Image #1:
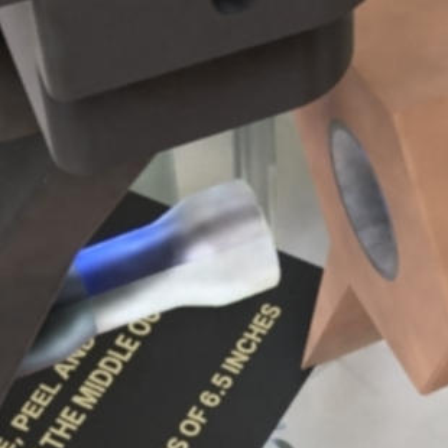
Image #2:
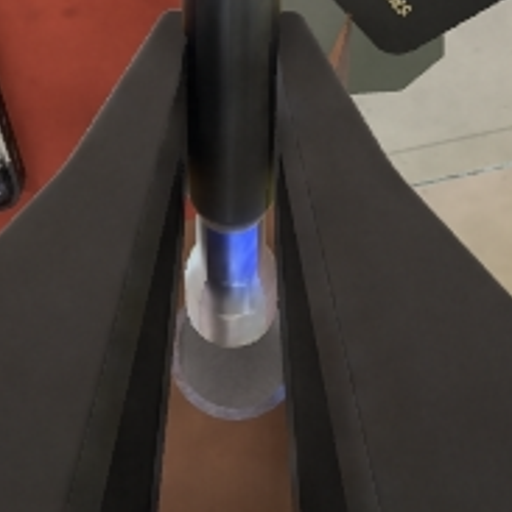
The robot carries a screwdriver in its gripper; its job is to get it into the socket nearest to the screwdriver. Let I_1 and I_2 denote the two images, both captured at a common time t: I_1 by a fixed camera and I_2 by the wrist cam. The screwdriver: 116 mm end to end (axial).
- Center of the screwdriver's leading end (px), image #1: (259, 230)
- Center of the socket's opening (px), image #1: (362, 199)
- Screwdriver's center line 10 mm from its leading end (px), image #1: (172, 262)
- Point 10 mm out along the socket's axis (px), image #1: (279, 230)
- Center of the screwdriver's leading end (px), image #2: (231, 302)
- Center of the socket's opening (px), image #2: (235, 345)
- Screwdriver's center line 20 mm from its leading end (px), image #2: (231, 201)
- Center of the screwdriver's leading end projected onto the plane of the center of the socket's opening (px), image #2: (231, 358)
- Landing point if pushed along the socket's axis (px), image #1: (363, 192)
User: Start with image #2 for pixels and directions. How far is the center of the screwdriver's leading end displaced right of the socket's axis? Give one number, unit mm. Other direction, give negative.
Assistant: -1
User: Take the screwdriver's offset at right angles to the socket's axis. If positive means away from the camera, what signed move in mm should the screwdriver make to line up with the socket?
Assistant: +2 mm
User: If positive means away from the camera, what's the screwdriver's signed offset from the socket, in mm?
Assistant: -2 mm
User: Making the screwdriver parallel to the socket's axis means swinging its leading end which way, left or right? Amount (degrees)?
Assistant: 0°
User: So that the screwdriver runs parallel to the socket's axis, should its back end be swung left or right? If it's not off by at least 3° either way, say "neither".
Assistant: neither
